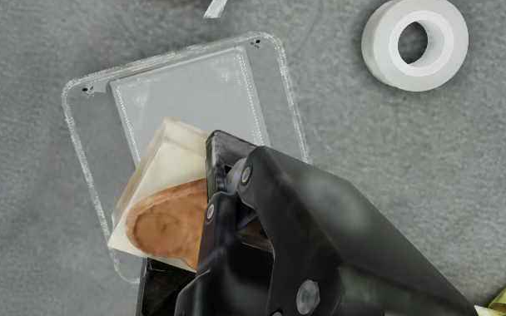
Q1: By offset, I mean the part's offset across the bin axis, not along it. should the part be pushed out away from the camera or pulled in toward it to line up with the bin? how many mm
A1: pulled in toward the camera, 1 mm
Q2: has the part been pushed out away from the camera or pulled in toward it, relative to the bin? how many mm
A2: pushed out away from the camera, 1 mm
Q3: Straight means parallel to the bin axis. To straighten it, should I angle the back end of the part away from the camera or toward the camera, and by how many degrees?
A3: Toward the camera, 20 degrees
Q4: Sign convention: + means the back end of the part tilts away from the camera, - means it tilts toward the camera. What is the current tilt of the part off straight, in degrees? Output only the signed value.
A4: +20
